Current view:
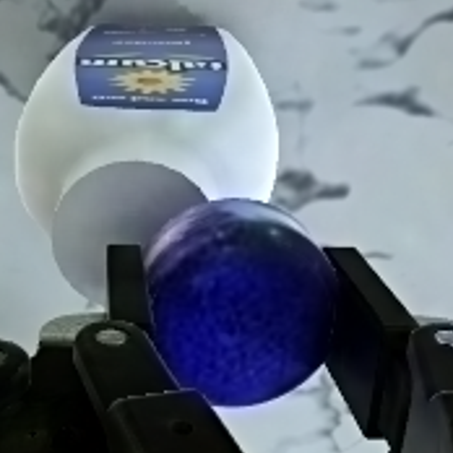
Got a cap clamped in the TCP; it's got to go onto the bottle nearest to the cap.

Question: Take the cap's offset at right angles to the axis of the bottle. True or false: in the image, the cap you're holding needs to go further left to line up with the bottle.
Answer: True

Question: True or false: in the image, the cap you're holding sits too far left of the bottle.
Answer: False

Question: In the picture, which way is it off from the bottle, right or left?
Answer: right

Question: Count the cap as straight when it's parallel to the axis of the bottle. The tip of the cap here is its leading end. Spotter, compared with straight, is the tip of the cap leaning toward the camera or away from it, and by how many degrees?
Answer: Away from the camera, 3°

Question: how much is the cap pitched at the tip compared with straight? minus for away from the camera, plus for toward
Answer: -3°

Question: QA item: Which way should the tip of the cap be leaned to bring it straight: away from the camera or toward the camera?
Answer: The tip should be leaned 3° toward the camera.

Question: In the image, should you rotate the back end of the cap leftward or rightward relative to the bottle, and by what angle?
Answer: Leftward, 7°

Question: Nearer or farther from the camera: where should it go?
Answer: nearer

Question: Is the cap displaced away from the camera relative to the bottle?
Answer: Yes

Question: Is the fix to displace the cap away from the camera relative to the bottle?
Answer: No
